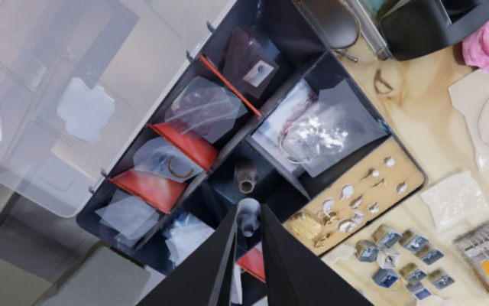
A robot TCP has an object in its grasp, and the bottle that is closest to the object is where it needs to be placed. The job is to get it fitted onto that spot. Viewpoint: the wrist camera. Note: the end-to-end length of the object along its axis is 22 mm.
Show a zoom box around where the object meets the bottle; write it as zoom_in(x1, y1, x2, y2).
zoom_in(190, 150, 290, 250)
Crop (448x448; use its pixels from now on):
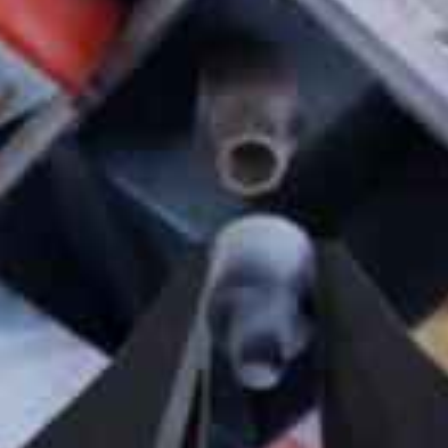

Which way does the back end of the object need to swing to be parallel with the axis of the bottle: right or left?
Right

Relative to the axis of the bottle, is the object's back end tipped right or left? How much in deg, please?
3.6° left

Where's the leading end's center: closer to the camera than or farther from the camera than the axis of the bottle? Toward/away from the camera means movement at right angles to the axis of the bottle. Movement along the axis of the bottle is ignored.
Farther

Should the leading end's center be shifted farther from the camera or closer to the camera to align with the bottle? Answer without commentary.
Closer

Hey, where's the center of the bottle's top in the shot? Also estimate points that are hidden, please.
(251, 164)

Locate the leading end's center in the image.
(264, 261)

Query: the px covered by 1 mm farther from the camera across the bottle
4.8

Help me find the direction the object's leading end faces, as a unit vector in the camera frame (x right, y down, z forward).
[0.05, -0.31, 0.95]

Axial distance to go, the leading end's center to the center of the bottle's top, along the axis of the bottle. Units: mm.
22.0 mm

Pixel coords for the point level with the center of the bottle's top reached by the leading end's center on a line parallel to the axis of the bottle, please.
(259, 183)

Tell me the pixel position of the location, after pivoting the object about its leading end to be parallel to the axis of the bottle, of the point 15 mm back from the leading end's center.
(268, 334)

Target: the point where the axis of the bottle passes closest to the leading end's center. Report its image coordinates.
(254, 239)
